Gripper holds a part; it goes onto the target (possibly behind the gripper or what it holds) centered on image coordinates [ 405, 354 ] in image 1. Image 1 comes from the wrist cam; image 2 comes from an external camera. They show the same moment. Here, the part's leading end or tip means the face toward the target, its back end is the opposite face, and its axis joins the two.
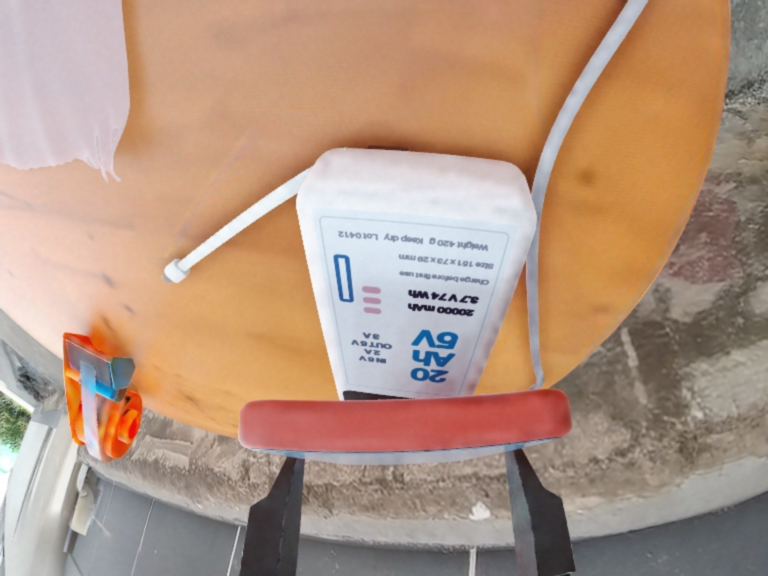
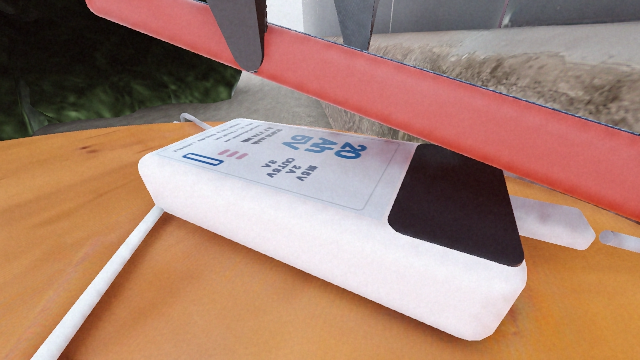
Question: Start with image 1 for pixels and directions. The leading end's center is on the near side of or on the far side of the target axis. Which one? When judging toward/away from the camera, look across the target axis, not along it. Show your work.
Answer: Image 1: leading end at (404, 434), target at (405, 354)
Image 2: leading end at (362, 91), target at (307, 154)
Let g be the gap along the axis, d the offset away from image 1's camera, and s the offset to the right in image 1
s ≈ 3.9 mm
In image 1 it looks 34.0 mm out along the axis: 0.84 g + 0.54 d - 0.01 s = 34.0
In image 2 it looks 20.5 mm across the axis (right is positive): 0.84 d + 0.54 s = 20.5
Solving: g = 26.4 mm, d = 21.9 mm
Answer: far side
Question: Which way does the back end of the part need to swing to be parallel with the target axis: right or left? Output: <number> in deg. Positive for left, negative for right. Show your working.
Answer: Leading end at (404, 434)
10 mm back along its center line: (404, 458)
If it were straight, that would be at (401, 457)
The difference has a component of 3.9 px right
At about 2.45 px/mm, that's 3.9 / 2.45 = 1.6 mm
Its back end leans asin(1.6 / 10) = 9° that way, so its leading end points left
Answer: 9
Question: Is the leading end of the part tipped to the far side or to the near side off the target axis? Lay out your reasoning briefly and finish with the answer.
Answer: If it were straight, the part would be seen about 70° from end-on
It's seen about 85° from end-on
Its back end leans 85 - 70 = 15° to the far side, so its leading end points to the near side
Answer: near side
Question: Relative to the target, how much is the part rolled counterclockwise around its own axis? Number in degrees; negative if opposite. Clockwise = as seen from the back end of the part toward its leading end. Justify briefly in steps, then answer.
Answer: Across its leading end, its midline runs from (313, 435) to (494, 428)
Matched to the target, that would run from (312, 435) to (494, 429)
So it's rolled about 1° counterclockwise
Answer: 1
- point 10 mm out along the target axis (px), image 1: (402, 375)
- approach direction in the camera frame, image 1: [0.14, -0.73, 0.67]
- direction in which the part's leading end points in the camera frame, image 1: [-0.02, -0.88, 0.47]
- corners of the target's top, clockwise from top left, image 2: (134, 156), (237, 116), (499, 152), (533, 278)
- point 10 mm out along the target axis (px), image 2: (306, 132)
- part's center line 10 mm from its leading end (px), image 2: (373, 60)
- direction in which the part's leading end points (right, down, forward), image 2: [-0.26, 0.83, 0.49]
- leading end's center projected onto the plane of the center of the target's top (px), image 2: (359, 160)
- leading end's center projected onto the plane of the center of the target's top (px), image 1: (411, 380)
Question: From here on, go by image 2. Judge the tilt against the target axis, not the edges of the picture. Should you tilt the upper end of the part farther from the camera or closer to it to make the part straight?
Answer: closer
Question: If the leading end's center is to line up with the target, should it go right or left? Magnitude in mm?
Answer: left, 21.3 mm
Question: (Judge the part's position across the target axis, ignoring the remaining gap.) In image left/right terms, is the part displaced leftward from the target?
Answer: No
